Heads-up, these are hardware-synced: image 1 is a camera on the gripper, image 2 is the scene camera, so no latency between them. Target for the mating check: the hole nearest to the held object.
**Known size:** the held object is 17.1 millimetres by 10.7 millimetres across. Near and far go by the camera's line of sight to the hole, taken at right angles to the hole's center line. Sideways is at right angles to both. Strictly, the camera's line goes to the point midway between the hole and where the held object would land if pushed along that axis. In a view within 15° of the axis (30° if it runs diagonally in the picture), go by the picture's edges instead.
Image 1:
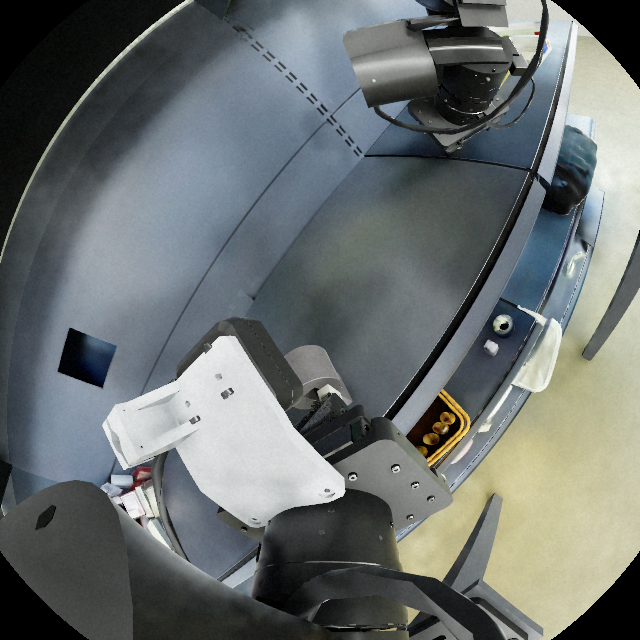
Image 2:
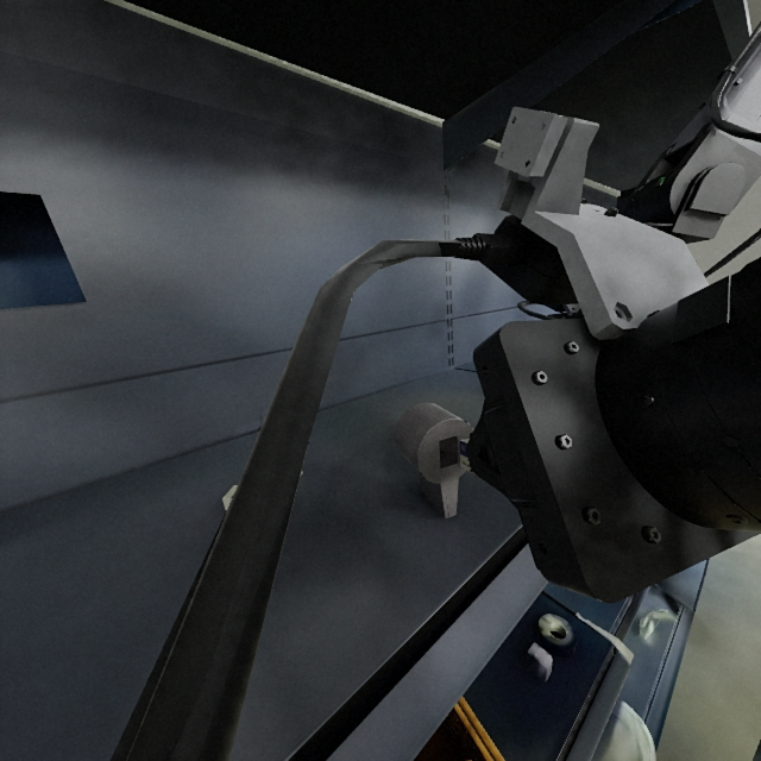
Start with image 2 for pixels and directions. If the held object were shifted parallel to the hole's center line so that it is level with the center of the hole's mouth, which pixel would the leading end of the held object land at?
[462, 449]
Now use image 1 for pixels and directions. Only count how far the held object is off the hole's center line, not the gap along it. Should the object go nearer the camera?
No
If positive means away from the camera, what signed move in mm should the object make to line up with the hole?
+4.3 mm
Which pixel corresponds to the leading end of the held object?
[328, 391]
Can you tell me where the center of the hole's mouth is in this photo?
[316, 394]
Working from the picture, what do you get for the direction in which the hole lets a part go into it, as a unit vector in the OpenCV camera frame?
[-0.34, -0.64, 0.69]
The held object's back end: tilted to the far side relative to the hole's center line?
No
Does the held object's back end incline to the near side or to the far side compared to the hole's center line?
Near side
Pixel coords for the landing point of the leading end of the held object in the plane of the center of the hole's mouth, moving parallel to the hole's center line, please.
[326, 387]
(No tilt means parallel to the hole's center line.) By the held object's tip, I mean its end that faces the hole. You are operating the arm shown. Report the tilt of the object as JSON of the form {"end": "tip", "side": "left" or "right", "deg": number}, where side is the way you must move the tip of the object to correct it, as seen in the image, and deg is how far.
{"end": "tip", "side": "left", "deg": 5.4}
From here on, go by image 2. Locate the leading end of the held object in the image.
[467, 452]
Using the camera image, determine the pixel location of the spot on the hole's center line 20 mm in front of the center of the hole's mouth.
[468, 467]
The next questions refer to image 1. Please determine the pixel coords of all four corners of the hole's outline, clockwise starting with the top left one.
[302, 396], [314, 387], [329, 392], [318, 401]
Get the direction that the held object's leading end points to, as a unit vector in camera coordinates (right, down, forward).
[-0.22, -0.57, 0.79]
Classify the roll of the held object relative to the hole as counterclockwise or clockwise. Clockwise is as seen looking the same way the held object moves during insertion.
Clockwise
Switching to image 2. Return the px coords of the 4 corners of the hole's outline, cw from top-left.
[439, 440], [457, 435], [458, 463], [440, 468]
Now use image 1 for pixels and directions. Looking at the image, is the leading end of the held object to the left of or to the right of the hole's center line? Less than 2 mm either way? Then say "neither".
Right
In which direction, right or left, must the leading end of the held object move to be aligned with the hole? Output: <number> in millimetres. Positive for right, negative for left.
-9.6
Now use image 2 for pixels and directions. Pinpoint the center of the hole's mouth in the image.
[448, 452]
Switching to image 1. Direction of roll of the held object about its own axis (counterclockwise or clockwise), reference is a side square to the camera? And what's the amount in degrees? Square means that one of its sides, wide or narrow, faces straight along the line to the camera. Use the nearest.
25.2° counterclockwise
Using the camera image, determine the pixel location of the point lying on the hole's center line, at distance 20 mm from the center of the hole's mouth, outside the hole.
[325, 415]
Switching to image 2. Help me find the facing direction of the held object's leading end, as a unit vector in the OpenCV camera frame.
[-0.32, -0.06, 0.95]
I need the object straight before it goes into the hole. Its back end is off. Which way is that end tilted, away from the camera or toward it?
Toward the camera.
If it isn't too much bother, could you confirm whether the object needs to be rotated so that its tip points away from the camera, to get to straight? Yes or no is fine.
No
